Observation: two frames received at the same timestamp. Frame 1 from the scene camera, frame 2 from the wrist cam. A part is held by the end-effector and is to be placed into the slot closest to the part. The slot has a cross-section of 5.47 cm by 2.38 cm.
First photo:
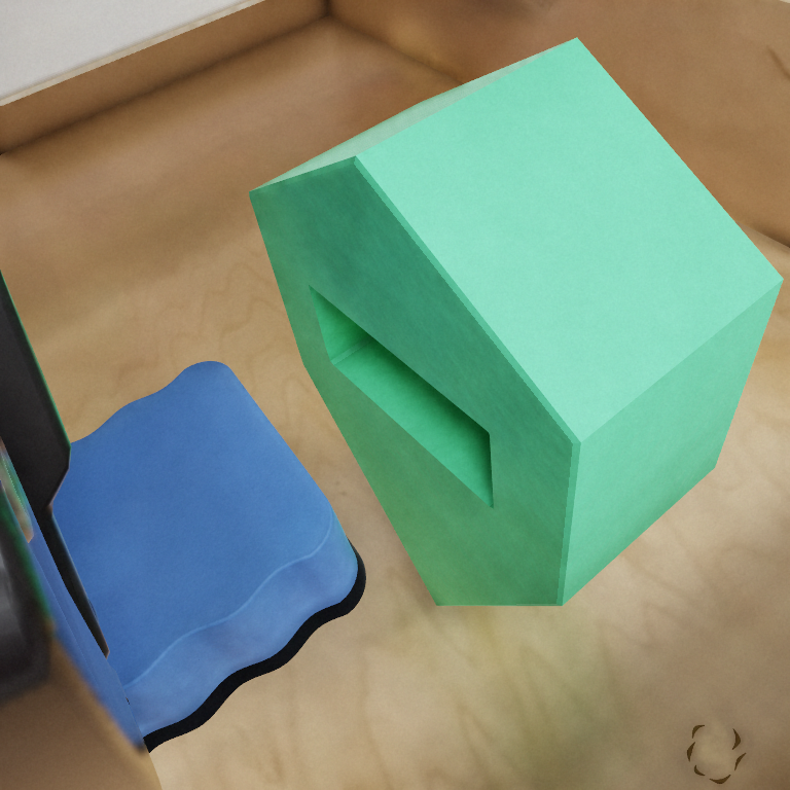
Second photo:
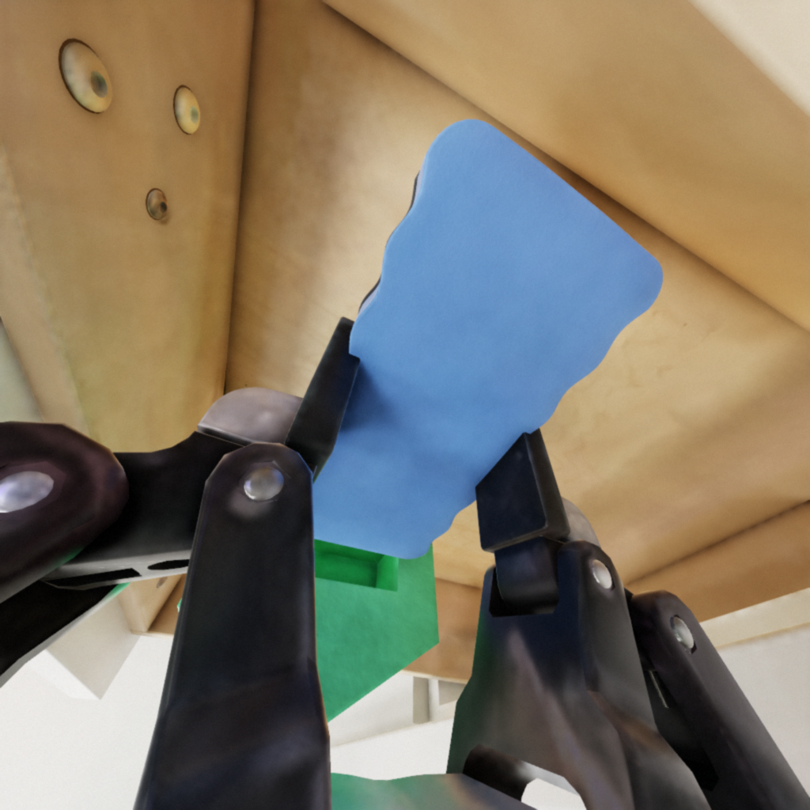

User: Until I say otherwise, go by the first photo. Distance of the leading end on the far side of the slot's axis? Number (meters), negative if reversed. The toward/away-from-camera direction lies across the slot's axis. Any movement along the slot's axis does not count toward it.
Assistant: 0.000
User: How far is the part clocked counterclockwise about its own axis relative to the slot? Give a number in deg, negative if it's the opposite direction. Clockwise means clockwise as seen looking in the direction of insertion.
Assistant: 2
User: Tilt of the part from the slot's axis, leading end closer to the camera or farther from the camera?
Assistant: Closer
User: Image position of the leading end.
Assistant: [297, 460]
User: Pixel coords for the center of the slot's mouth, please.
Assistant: [396, 391]
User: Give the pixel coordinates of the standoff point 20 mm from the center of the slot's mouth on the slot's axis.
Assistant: [314, 448]
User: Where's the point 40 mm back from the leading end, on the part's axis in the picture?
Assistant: [106, 589]
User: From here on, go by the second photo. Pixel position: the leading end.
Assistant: [353, 519]
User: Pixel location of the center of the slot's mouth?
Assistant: [337, 549]
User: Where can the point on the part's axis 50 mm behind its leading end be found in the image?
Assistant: [417, 417]
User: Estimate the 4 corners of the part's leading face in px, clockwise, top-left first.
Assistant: [300, 479], [405, 509], [409, 561], [281, 532]
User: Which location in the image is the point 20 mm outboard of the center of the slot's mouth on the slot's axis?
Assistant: [350, 524]
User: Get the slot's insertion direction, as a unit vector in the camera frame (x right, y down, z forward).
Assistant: [-0.38, 0.75, 0.55]
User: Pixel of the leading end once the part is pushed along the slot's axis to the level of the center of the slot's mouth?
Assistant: [337, 549]
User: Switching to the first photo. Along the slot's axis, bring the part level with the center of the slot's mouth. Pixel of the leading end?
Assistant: [396, 391]
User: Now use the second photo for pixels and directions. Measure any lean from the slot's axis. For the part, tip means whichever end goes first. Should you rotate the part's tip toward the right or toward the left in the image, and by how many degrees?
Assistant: Toward the right, 3°
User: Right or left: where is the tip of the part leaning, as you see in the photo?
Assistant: left
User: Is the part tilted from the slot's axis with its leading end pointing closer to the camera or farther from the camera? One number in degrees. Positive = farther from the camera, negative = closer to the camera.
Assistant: -7
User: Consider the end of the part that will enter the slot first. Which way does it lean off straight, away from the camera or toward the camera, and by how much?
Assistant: Toward the camera, 7°
